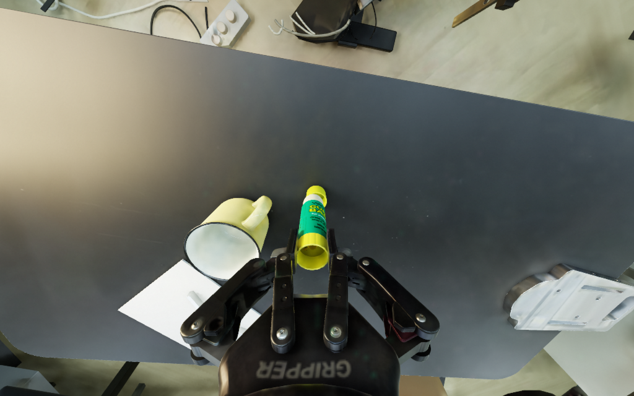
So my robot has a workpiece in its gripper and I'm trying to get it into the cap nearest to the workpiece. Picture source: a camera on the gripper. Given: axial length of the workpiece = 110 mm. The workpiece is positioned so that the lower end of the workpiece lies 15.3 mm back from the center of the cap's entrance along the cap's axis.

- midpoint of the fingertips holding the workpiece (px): [312, 236]
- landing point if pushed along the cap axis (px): [313, 197]
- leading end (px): [313, 202]
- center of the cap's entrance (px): [316, 201]

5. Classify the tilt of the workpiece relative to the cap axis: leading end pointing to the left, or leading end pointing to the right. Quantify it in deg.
1 degree right

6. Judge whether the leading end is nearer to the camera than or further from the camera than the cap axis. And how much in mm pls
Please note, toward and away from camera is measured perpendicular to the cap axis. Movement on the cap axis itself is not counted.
7.3 mm nearer

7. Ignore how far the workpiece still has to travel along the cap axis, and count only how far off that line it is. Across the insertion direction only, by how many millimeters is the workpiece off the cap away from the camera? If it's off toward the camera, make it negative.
-7.3 mm
